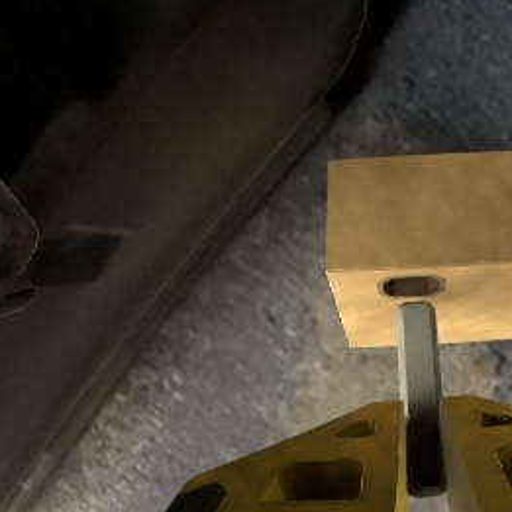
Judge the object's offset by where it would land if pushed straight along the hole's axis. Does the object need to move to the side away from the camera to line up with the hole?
No
